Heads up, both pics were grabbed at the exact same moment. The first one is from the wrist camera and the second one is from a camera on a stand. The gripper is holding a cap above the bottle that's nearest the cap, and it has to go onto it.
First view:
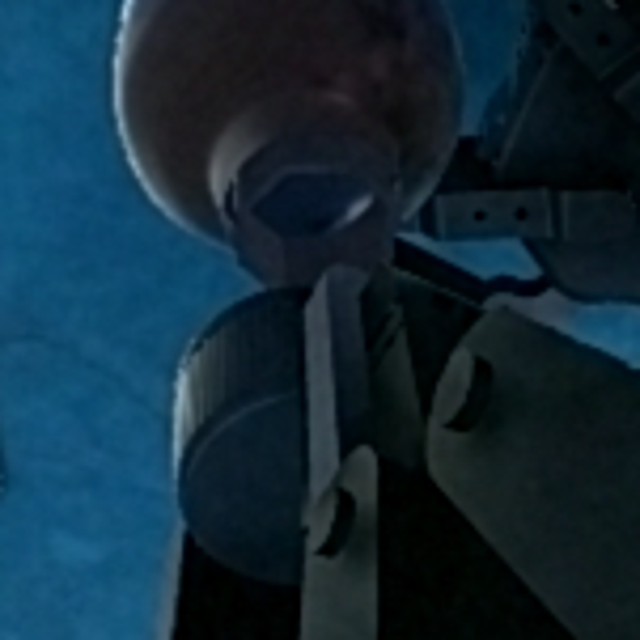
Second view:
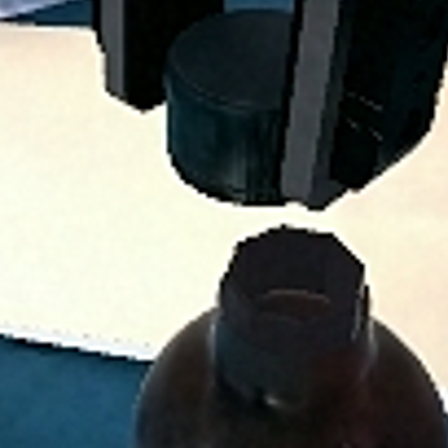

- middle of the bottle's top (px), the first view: [317, 233]
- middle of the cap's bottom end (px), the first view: [296, 384]
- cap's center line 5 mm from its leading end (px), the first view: [299, 410]
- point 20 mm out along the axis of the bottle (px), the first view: [332, 316]
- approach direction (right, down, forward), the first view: [-0.07, -0.41, 0.91]
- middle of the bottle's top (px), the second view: [295, 272]
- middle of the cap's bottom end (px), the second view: [256, 147]
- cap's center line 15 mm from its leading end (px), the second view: [259, 74]
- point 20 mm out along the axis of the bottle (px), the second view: [298, 186]
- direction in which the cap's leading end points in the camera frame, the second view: [0.06, 0.79, 0.61]
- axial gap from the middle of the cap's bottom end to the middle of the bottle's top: 22.7 mm
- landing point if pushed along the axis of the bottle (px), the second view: [255, 245]
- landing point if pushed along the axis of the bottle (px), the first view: [284, 282]
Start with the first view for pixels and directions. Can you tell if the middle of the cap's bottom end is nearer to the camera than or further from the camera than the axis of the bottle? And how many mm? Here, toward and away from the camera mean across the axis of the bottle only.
further, 7.4 mm
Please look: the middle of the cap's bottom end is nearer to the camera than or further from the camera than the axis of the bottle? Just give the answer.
further
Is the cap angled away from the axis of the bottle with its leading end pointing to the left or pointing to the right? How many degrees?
right, 1°
